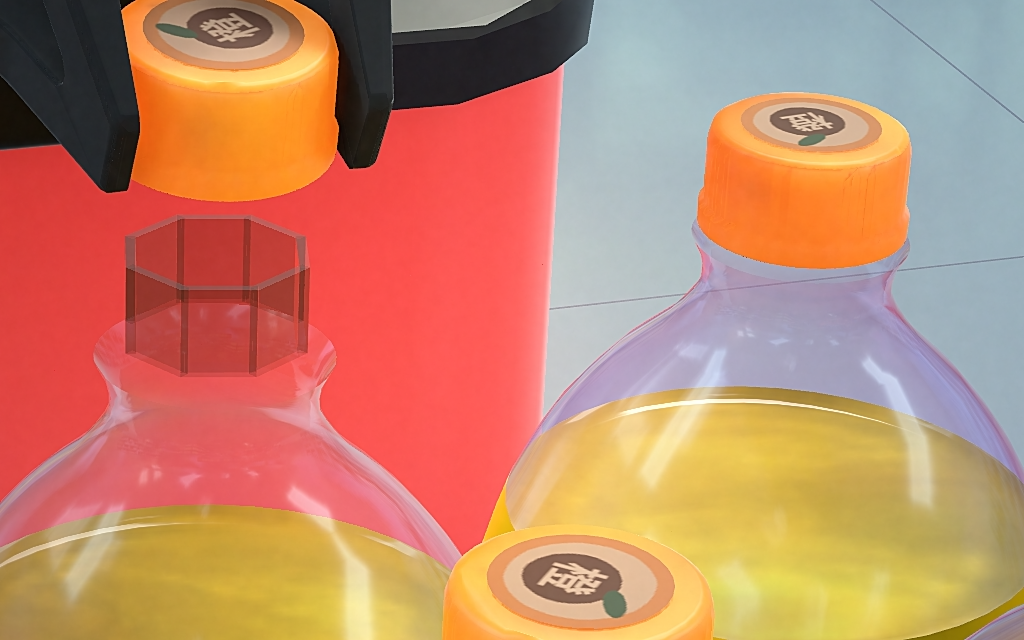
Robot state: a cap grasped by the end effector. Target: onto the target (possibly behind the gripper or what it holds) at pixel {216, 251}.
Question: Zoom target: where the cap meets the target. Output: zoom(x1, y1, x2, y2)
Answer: zoom(0, 40, 380, 420)
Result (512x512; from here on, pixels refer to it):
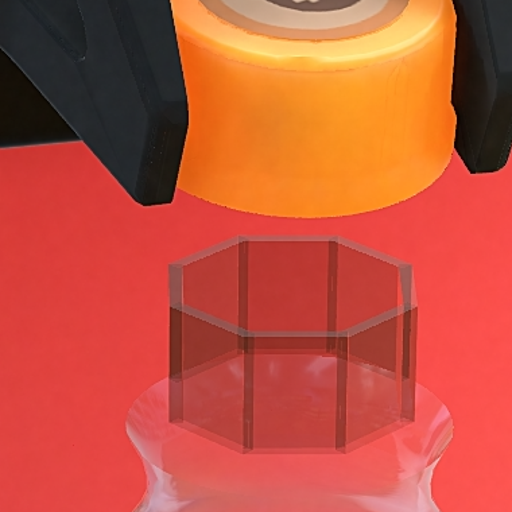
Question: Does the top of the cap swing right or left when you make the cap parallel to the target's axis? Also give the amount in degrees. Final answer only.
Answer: 2° left
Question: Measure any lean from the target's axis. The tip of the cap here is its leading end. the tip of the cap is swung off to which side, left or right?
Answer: left
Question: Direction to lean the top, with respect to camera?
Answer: Away from the camera.
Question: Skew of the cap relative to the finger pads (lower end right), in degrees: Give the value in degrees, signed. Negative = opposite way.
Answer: 0
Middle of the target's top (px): [292, 285]
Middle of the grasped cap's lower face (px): [293, 134]
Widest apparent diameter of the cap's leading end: 324 px
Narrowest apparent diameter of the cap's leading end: 161 px
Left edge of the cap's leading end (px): [130, 126]
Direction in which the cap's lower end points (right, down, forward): [-0.09, 0.84, 0.54]
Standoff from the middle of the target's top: 16.0 mm
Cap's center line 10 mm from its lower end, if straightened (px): [294, 39]
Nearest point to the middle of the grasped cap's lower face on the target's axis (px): [294, 136]
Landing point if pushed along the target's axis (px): [290, 282]
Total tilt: 8°
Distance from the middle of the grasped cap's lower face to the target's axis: 0.6 mm
